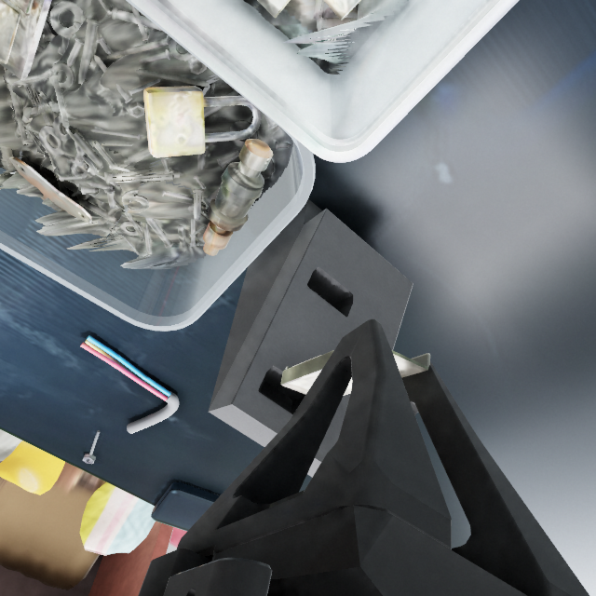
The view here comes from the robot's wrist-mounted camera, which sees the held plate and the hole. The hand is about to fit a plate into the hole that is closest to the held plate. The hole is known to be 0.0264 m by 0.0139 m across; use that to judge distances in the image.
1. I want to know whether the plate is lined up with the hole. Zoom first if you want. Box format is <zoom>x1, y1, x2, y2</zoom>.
<zoom>220, 260, 470, 510</zoom>
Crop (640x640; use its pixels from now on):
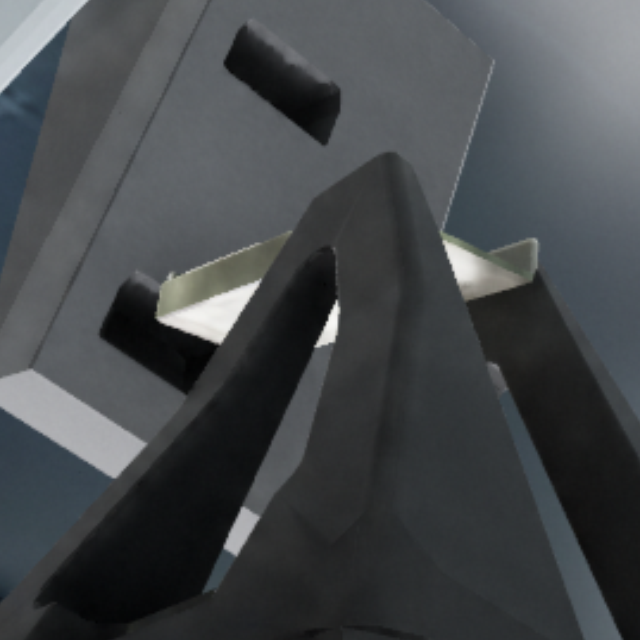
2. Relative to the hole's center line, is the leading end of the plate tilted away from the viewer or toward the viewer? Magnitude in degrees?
0°
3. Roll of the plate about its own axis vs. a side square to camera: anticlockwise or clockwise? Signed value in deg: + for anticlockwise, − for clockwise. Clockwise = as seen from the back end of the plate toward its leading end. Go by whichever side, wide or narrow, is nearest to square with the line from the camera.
-34
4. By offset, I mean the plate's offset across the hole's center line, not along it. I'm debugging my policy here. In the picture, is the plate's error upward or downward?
Upward
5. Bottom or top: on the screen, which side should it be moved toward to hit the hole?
bottom
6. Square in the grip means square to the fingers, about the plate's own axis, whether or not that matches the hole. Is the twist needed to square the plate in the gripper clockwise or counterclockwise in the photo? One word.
clockwise
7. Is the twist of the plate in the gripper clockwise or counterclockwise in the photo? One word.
counterclockwise
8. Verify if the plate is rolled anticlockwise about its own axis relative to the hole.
yes
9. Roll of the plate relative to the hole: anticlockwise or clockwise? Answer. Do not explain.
anticlockwise
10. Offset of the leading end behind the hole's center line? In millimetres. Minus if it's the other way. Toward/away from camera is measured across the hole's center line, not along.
-6.2
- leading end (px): (214, 316)
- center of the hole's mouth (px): (176, 341)
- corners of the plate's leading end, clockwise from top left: (162, 270), (272, 313), (265, 362), (153, 319)
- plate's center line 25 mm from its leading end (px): (319, 280)
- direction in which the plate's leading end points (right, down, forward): [-0.56, 0.33, 0.76]
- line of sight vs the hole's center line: 34°
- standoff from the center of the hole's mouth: 20.7 mm
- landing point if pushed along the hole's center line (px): (142, 338)
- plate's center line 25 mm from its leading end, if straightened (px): (319, 284)
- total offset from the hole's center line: 6.5 mm
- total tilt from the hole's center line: 1°
